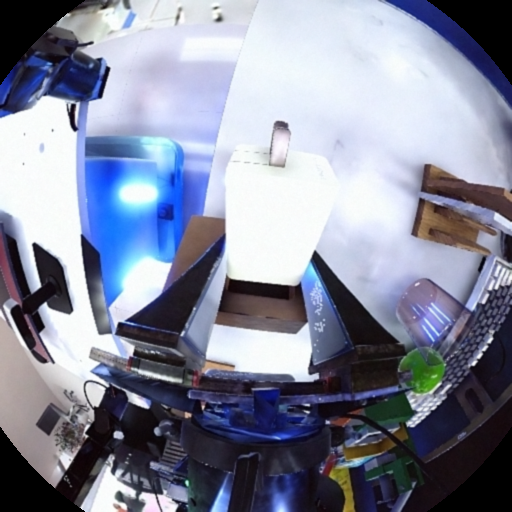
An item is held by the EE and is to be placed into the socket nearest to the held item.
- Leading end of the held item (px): (264, 261)
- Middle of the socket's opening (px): (262, 274)
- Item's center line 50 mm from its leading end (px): (278, 192)
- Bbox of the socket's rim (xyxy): [224, 249, 294, 300]
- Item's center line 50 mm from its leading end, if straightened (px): (278, 197)
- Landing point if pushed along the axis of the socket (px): (262, 271)
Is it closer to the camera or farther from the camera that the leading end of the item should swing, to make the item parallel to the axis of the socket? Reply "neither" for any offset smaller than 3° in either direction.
Farther
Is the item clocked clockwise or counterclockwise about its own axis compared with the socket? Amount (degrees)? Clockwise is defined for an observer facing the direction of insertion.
Counterclockwise, 2°
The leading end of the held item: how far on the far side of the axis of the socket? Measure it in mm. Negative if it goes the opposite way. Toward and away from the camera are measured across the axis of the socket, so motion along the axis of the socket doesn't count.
2
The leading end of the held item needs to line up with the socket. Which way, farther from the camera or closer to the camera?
Closer
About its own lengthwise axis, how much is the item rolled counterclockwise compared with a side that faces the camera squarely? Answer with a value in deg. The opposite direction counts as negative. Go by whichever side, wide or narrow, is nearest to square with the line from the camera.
6
